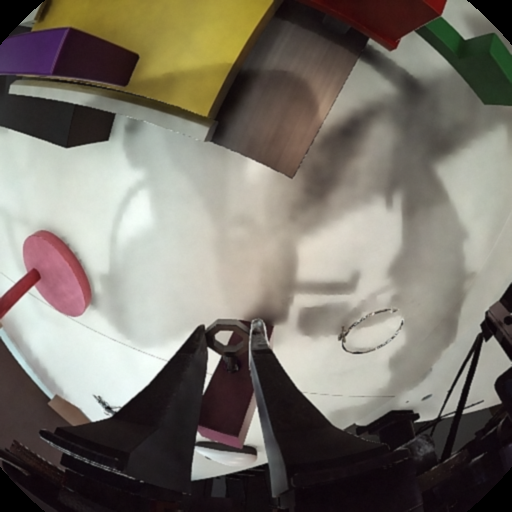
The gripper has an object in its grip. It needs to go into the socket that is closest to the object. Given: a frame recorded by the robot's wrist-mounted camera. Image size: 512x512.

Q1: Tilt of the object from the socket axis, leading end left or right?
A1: left
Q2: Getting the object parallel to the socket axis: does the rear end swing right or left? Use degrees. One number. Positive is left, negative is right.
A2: 2.1
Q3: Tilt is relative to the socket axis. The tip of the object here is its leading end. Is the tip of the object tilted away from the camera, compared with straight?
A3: No
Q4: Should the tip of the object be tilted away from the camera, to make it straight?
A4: Yes
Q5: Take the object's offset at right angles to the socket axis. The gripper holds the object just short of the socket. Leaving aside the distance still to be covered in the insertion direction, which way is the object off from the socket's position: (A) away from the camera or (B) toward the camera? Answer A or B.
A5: B
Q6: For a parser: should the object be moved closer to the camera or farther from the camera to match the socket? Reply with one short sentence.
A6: It should be moved farther from the camera.
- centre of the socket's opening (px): (232, 364)
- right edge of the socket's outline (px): (241, 363)
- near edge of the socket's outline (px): (234, 372)
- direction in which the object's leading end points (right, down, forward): [0.01, 0.92, 0.39]
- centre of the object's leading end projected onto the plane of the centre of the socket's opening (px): (233, 375)
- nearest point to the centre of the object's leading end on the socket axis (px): (231, 361)
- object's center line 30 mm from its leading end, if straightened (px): (226, 337)
